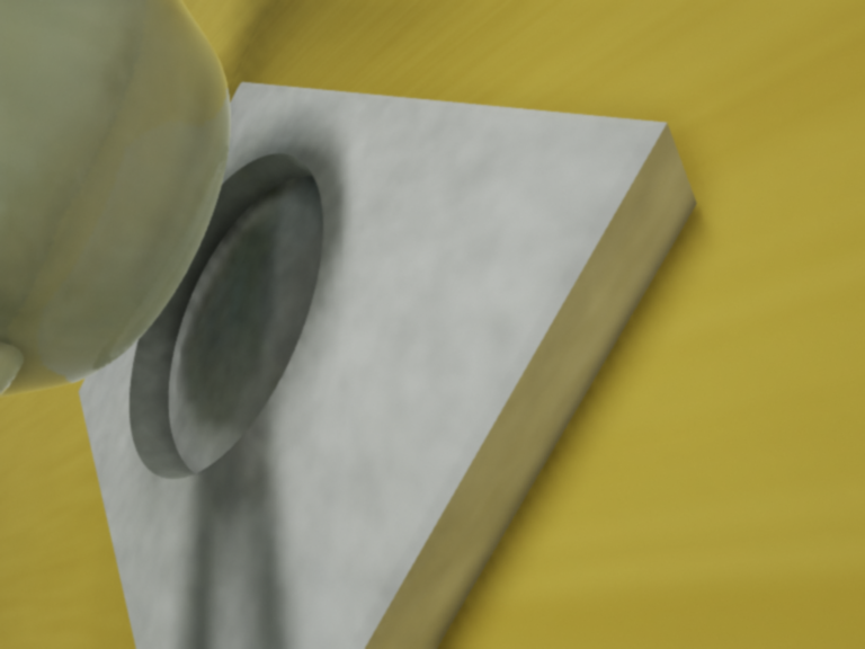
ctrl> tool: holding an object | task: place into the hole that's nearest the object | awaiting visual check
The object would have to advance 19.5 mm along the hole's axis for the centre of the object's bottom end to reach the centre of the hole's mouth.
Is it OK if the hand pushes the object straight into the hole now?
No. Shift the object 13 mm down in the image. Then push it straight in.
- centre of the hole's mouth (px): (211, 303)
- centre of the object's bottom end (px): (150, 219)
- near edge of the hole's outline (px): (296, 345)
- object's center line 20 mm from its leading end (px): (37, 172)
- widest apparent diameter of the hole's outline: 347 px
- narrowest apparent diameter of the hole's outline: 152 px
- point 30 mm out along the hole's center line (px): (68, 253)
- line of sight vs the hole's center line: 67.1 degrees
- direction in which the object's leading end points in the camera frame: [0.59, 0.28, 0.76]
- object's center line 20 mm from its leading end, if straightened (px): (38, 170)
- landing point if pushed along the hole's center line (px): (232, 256)
